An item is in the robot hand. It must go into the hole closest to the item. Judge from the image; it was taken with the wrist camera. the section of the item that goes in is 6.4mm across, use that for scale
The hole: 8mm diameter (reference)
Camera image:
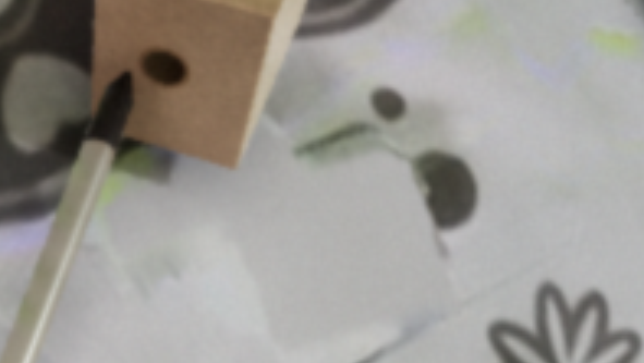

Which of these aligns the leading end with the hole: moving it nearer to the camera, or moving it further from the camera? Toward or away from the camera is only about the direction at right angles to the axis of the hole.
nearer

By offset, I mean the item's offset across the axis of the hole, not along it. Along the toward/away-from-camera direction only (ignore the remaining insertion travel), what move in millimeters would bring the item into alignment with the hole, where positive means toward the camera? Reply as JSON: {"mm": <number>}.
{"mm": 2.9}
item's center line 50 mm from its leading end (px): (37, 309)
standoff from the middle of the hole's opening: 2.1 mm
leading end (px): (127, 73)

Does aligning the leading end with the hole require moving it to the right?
yes

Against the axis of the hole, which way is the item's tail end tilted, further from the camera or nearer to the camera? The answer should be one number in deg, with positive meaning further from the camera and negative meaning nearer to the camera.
-1

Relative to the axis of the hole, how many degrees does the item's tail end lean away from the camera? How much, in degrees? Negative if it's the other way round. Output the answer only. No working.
-1

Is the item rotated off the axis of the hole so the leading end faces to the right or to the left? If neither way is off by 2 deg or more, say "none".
left

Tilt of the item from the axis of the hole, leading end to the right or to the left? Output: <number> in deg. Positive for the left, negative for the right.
3
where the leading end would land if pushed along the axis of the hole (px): (131, 64)
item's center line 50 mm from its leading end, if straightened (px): (23, 305)
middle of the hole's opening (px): (164, 68)
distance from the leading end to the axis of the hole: 6.4 mm
